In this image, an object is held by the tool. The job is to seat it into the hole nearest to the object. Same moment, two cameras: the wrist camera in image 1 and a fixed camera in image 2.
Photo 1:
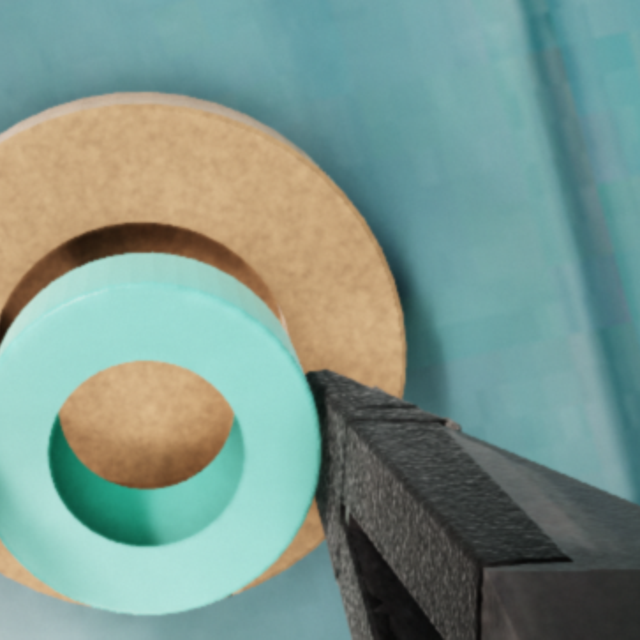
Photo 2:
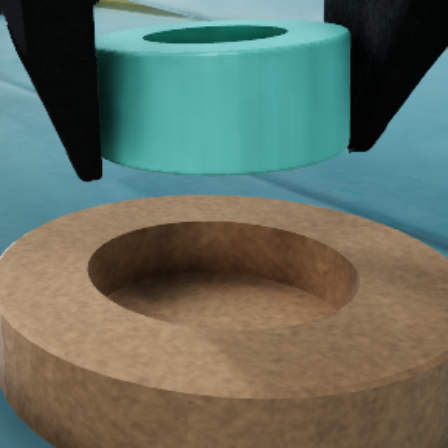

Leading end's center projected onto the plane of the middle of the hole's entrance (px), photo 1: (144,356)
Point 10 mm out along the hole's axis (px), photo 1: (142,392)
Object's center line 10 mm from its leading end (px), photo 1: (146,430)

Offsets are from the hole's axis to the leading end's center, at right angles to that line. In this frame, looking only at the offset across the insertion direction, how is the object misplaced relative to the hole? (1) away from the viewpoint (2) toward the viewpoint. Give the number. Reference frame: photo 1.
2

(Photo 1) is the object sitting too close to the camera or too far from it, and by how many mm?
too close to the camera, 2.3 mm
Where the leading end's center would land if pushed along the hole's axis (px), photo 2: (216,261)
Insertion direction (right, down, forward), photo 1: [0.00, -0.25, 0.97]
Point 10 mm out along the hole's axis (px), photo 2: (218,214)
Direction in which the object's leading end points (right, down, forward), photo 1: [0.01, -0.22, 0.97]
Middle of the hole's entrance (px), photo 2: (218,267)

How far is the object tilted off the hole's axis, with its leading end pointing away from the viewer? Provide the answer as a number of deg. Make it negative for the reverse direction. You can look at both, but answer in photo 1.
1.4
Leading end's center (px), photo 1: (146,406)
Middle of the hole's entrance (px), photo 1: (141,371)
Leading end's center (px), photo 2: (216,142)
